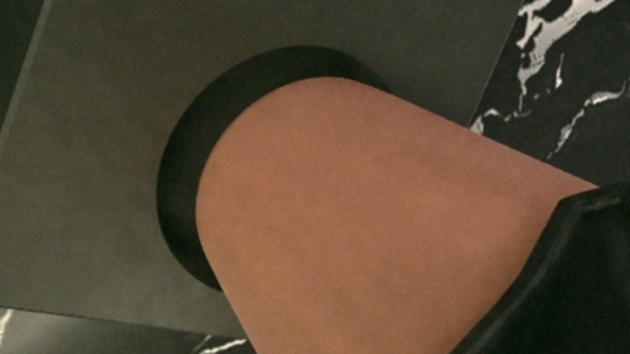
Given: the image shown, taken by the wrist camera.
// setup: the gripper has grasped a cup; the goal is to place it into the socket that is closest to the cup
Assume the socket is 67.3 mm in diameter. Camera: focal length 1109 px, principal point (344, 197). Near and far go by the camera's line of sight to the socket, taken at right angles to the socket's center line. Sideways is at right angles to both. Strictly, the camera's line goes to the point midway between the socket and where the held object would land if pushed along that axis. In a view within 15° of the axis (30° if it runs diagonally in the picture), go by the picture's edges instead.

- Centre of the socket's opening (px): (287, 176)
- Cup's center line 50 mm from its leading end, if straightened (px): (410, 284)
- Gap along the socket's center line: 1 mm
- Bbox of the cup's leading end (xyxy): [194, 75, 412, 295]
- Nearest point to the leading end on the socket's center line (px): (288, 177)
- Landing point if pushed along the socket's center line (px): (306, 189)
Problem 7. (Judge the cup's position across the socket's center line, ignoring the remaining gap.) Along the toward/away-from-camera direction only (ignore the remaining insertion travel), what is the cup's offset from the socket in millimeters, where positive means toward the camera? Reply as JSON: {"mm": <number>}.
{"mm": -7}
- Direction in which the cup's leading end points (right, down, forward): [-0.46, -0.42, 0.78]
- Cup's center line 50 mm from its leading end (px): (409, 286)
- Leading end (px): (307, 190)
